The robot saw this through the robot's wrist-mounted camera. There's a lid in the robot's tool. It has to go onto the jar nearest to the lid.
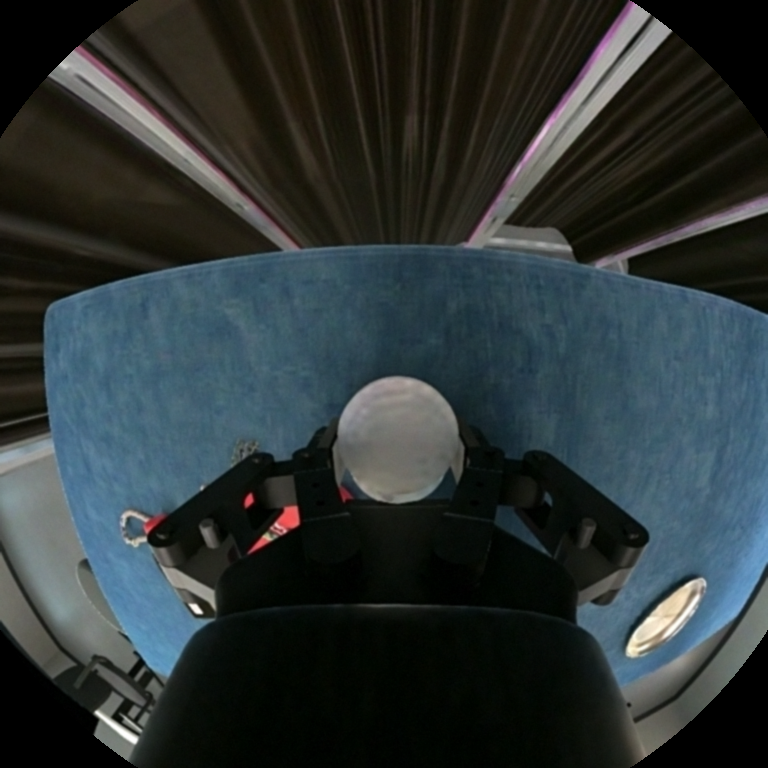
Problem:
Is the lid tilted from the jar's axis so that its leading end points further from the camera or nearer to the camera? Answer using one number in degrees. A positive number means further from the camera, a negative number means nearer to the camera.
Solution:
0

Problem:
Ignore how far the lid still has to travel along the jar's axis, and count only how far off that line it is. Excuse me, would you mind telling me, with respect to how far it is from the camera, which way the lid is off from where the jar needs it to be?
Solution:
Too near the camera
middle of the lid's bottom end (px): (398, 433)
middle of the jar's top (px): (398, 460)
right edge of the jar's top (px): (448, 460)
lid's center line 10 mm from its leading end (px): (398, 440)
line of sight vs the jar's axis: 21 deg
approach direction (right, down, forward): [0.05, -0.12, 0.99]
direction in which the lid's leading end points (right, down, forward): [0.05, -0.12, 0.99]
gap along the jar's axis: 5.0 mm
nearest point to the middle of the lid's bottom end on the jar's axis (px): (398, 464)
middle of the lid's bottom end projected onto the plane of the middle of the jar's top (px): (398, 430)
